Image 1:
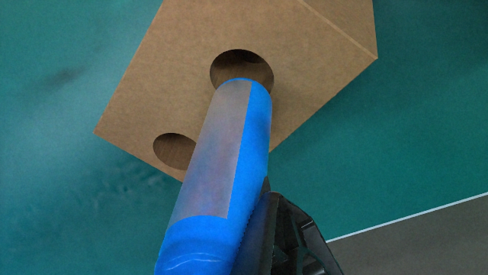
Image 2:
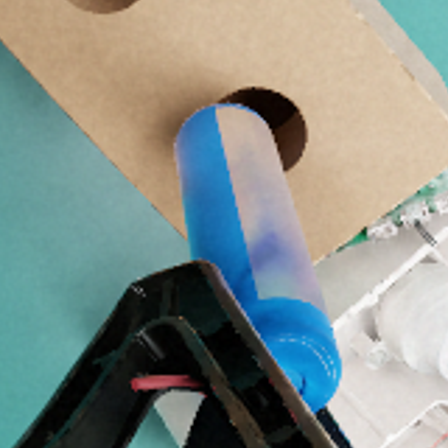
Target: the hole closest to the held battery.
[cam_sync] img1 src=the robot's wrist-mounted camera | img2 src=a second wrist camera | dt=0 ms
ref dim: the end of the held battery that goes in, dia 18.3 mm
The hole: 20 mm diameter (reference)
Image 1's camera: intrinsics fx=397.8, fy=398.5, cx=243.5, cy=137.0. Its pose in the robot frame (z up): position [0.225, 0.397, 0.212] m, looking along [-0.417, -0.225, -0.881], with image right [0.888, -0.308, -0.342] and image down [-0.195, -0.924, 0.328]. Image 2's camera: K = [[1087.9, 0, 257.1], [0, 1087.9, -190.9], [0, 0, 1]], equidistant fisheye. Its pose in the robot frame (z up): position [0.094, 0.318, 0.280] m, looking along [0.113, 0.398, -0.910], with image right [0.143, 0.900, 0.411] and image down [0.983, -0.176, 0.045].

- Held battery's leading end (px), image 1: x=242, y=103
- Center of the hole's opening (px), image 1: x=241, y=78
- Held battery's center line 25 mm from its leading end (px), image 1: x=232, y=151
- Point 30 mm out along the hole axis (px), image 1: x=219, y=146
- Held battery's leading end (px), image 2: x=222, y=143
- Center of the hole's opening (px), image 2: x=255, y=135
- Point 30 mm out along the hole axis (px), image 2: x=255, y=207
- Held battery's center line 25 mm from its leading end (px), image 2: x=240, y=220
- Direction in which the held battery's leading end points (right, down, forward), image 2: [-0.14, -0.24, 0.96]
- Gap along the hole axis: 5 mm
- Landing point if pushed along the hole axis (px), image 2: x=223, y=132
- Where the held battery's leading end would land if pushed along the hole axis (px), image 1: x=245, y=94
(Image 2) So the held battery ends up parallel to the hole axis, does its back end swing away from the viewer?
No
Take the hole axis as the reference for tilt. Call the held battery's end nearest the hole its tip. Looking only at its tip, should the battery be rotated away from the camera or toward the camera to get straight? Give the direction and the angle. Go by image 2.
Away from the camera, 7°
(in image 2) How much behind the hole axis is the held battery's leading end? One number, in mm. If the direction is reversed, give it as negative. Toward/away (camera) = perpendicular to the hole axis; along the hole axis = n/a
0
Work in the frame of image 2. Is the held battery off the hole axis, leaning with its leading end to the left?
Yes
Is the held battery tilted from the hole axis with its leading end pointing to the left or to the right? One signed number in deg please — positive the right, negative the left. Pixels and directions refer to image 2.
-8
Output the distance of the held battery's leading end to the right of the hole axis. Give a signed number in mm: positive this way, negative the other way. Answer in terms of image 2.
-6
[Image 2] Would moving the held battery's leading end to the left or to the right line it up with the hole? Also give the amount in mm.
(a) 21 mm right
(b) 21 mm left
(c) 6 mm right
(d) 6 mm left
c
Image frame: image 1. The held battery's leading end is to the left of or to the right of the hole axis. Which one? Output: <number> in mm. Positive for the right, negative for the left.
3
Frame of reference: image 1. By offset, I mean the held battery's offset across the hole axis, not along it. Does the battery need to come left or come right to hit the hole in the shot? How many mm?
Left, 3 mm
